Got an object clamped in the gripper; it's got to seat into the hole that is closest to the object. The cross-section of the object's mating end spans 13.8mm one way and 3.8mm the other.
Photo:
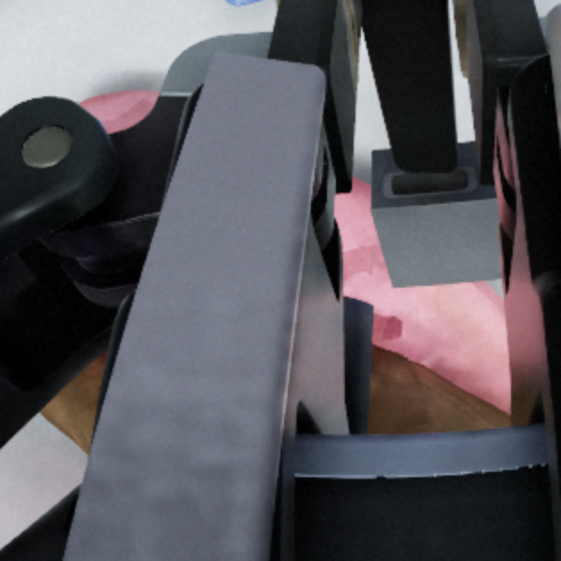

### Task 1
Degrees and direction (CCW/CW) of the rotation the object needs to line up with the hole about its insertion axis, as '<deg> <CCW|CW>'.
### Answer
7.2 CCW
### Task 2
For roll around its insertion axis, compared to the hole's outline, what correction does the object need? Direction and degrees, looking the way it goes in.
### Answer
Counterclockwise 7.2°
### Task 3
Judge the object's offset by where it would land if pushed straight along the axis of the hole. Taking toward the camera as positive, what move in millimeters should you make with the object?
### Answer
2.5 mm
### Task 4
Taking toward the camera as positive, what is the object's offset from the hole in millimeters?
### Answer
-2.5 mm
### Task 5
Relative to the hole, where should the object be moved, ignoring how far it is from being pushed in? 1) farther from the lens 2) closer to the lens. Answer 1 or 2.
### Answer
2
